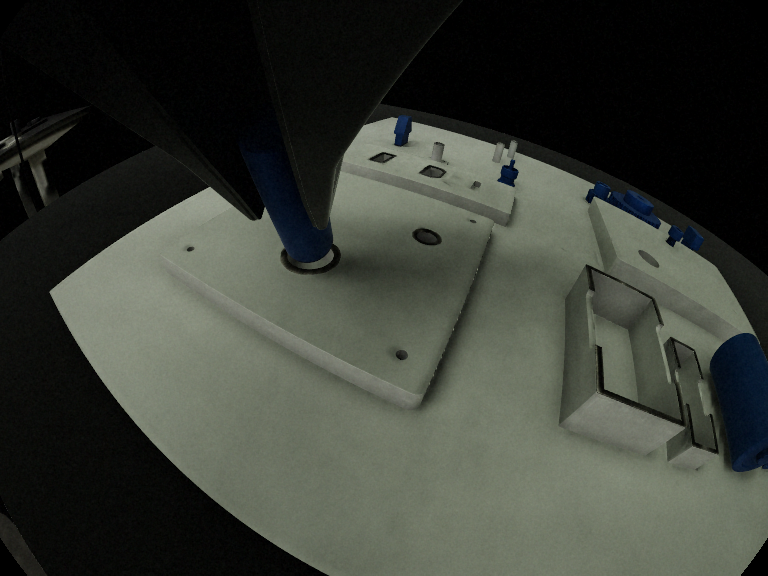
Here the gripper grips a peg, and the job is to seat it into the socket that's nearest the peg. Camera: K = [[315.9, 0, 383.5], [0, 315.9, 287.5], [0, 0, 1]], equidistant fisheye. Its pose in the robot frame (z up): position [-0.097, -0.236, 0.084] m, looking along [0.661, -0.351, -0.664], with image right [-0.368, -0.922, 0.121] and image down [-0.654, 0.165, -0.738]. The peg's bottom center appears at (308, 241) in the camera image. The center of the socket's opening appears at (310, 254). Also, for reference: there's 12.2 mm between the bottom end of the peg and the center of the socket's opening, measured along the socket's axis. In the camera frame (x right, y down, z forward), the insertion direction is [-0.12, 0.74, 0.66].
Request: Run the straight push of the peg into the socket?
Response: No. Swing the peg's top 8° to the right and 28° away from the viewer, pivoting on its bottom. Move the peg 9.4 mm away from the viewer. Then slide it straight in.

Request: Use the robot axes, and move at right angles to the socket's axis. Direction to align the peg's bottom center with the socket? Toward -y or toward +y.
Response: -y

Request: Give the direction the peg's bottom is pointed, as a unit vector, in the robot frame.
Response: [0.43, -0.22, -0.88]

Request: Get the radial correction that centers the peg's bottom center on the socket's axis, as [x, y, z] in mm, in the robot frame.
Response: [9.2, -2.1, 0.0]

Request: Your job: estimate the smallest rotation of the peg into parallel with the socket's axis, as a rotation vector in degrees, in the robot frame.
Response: [13, 26, 0]

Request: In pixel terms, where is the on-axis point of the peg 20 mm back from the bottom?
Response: (297, 206)

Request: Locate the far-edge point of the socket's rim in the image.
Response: (310, 241)

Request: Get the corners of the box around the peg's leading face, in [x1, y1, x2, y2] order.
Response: [285, 220, 333, 263]

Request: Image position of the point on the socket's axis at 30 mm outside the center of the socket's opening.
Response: (309, 177)

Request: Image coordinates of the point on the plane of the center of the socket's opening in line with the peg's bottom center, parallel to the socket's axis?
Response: (309, 270)

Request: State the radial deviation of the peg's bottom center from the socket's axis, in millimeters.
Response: 9.4
